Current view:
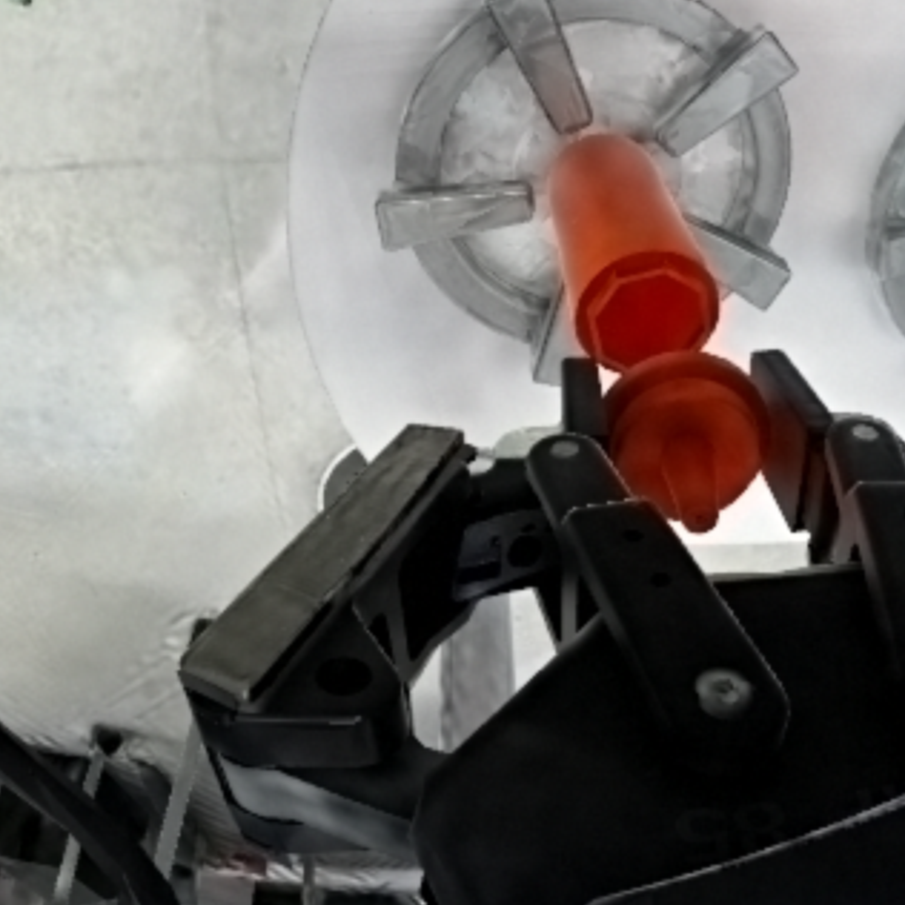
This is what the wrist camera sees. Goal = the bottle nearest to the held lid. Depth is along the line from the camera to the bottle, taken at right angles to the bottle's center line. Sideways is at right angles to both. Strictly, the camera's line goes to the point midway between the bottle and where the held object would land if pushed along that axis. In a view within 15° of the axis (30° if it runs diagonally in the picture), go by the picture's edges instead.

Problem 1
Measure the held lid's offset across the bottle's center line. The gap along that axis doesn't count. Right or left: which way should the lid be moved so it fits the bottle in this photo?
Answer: right
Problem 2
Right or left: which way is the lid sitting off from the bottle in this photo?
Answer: left
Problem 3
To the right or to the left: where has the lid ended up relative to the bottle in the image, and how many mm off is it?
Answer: To the left, 2.0 mm
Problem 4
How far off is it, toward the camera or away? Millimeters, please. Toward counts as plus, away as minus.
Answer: -3.9 mm
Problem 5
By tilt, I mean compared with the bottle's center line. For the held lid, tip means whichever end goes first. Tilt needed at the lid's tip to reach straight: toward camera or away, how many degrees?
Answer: Toward, 12°
